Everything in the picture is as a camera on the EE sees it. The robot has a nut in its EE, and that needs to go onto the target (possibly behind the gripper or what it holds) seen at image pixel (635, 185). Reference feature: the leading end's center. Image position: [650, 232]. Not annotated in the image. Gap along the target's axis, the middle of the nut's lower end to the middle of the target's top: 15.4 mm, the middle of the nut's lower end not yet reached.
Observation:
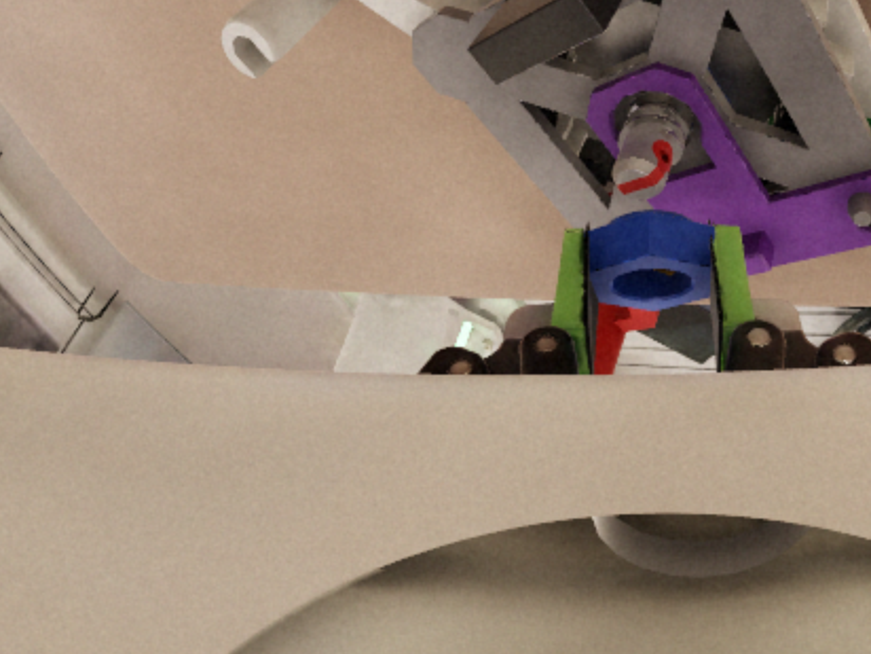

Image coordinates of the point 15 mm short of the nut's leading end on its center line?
[652, 282]
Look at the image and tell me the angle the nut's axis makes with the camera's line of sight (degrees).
63°
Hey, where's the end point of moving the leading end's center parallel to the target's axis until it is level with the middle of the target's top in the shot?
[662, 193]
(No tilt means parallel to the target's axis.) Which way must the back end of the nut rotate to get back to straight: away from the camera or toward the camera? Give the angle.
Toward the camera, 12°
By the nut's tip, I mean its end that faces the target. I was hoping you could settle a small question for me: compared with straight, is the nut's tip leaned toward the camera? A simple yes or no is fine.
Yes
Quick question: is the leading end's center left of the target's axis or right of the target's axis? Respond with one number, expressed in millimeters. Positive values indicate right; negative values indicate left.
8.2
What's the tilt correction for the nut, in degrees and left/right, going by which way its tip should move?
18° right
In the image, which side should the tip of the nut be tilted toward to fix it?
Right
